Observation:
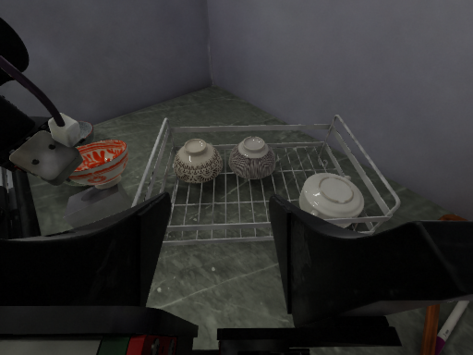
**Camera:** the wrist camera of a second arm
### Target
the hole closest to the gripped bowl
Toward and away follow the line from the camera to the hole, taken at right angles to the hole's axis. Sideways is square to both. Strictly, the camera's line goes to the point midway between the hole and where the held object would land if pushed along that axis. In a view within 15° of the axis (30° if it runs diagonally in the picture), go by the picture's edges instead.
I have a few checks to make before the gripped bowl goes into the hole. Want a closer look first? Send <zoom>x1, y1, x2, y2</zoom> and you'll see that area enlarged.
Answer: <zoom>60, 120, 160, 220</zoom>
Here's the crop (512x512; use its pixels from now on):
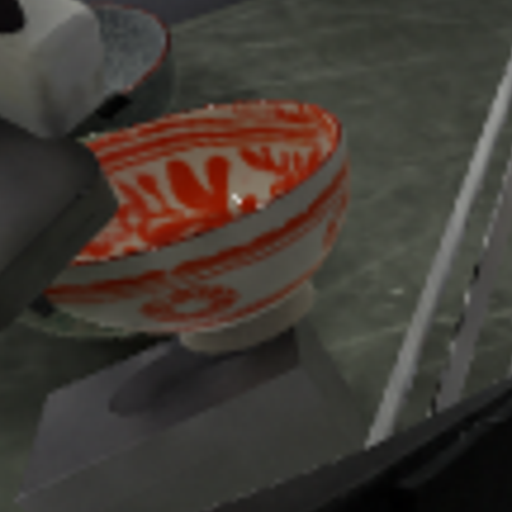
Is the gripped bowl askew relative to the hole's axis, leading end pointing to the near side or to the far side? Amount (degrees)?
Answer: 9.6 deg to the far side
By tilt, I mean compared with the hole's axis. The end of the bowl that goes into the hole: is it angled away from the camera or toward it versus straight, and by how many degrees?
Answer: Away from the camera, 9.6°
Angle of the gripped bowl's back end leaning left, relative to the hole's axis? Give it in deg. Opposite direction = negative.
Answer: -3.5
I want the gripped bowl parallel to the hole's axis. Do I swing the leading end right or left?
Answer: right
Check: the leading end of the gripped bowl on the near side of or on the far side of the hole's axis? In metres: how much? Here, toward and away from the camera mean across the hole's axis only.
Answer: Unclear from this view: somewhere between 0.0100 m to the near side and 0.0120 m to the far side. A closer look or another angle would help.
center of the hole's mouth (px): (185, 369)
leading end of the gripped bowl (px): (250, 315)
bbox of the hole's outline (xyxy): [109, 327, 259, 415]
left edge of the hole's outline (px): (109, 409)
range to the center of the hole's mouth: 47.9 cm
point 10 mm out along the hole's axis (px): (169, 348)
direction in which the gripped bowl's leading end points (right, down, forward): [0.08, 0.80, 0.59]
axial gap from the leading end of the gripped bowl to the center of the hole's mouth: 0.0068 m
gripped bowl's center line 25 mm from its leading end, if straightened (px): (213, 261)
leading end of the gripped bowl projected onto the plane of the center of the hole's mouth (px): (260, 329)
